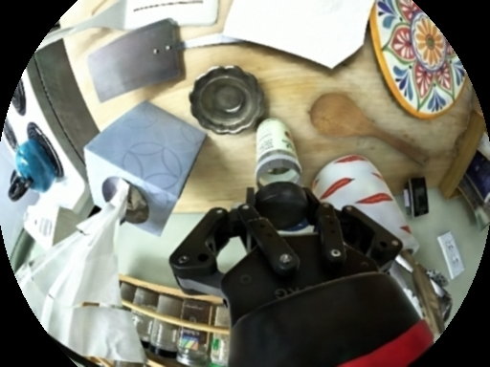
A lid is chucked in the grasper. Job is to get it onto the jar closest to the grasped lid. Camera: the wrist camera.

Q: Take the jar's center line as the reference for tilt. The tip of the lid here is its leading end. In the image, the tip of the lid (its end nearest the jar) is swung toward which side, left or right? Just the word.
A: left

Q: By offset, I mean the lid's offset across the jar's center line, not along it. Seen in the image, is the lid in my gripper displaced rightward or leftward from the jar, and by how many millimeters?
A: Leftward, 2 mm

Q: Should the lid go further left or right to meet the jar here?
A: right

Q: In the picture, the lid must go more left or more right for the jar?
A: More right

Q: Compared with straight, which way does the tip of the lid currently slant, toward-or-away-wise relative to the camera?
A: Away from the camera

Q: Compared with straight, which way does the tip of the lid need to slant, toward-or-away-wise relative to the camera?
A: Toward the camera

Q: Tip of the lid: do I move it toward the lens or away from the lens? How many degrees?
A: Toward the lens, 4.5°

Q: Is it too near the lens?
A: No
